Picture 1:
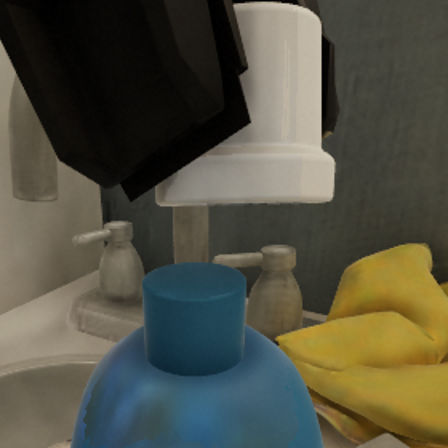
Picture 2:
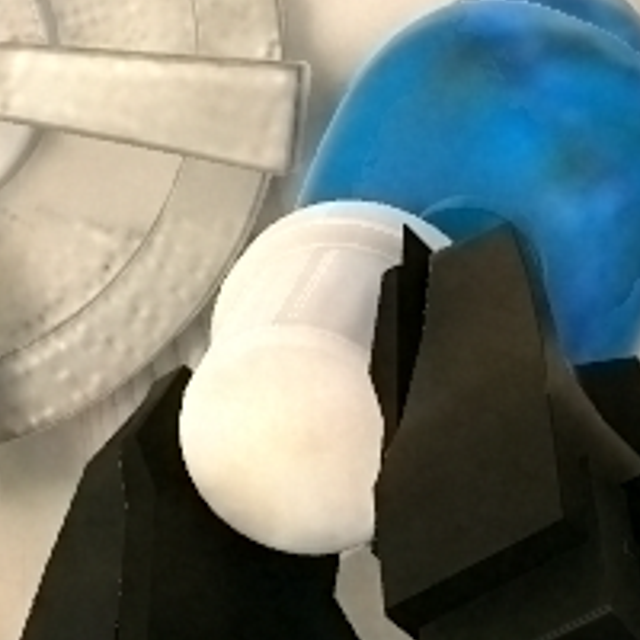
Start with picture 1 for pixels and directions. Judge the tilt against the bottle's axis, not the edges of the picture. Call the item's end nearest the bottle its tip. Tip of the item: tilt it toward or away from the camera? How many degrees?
Away, 14°
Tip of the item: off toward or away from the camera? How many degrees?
Toward, 14°
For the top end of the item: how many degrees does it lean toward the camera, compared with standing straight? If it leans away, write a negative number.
-14°
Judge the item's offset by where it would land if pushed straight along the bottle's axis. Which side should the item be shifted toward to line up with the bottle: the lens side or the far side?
the lens side
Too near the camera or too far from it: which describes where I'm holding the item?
Too far from it.
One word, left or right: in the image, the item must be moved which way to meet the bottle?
left
